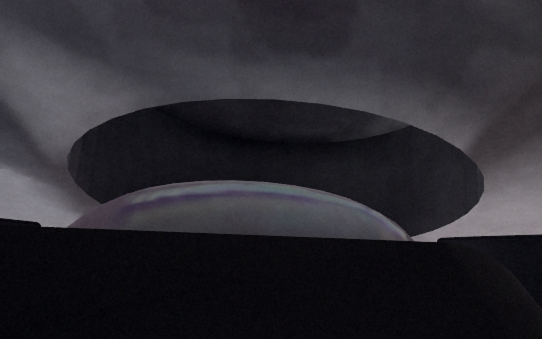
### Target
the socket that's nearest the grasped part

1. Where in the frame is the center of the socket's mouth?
[277, 192]

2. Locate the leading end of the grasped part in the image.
[244, 234]

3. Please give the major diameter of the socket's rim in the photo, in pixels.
417 px

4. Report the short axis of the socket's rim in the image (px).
147 px

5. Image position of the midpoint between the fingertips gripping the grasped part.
[242, 272]

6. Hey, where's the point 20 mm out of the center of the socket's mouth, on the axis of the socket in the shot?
[270, 307]

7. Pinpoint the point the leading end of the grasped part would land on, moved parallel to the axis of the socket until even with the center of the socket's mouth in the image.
[247, 200]

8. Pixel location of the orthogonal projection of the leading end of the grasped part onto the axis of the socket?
[275, 228]

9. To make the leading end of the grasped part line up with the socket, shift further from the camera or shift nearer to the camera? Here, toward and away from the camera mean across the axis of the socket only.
Nearer

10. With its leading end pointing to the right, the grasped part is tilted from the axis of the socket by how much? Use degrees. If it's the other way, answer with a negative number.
-2

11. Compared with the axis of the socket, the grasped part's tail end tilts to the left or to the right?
Right

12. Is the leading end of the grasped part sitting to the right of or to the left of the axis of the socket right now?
Left

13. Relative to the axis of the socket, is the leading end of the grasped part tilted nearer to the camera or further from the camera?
Further

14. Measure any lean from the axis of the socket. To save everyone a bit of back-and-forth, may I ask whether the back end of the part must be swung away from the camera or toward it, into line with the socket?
Away

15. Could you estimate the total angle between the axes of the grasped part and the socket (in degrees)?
2°
